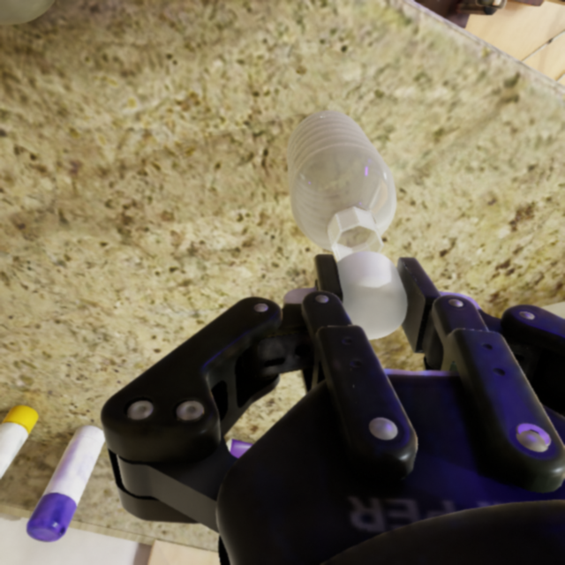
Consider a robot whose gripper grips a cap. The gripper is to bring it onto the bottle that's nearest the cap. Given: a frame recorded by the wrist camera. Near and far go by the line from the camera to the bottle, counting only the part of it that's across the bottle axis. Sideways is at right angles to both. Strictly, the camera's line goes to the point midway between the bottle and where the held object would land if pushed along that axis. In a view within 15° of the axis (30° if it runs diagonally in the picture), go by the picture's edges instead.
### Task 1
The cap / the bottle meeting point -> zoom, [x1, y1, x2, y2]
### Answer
[290, 150, 470, 330]
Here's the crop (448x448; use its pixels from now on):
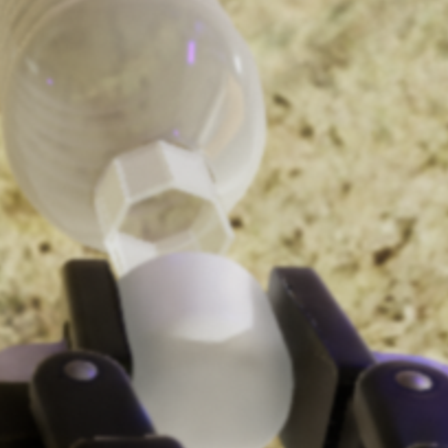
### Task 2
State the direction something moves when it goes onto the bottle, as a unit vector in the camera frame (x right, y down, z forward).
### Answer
[0.00, -0.53, 0.85]
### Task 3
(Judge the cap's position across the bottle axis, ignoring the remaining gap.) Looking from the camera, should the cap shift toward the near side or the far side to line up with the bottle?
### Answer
Near side
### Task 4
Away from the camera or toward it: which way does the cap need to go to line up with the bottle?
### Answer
toward
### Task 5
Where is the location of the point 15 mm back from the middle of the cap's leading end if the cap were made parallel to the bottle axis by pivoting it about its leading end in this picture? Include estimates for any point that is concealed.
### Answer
(198, 380)
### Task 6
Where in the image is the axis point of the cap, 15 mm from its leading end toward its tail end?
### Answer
(196, 379)
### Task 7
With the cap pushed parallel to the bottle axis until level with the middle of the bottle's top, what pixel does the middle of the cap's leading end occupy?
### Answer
(162, 263)
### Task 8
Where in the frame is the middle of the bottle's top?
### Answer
(169, 240)
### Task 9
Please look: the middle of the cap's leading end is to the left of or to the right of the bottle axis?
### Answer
left
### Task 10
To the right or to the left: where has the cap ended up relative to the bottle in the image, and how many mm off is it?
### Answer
To the left, 2 mm
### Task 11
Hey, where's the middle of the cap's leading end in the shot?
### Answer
(182, 328)
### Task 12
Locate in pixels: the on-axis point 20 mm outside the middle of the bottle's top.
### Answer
(187, 296)
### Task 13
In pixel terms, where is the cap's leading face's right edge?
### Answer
(269, 302)
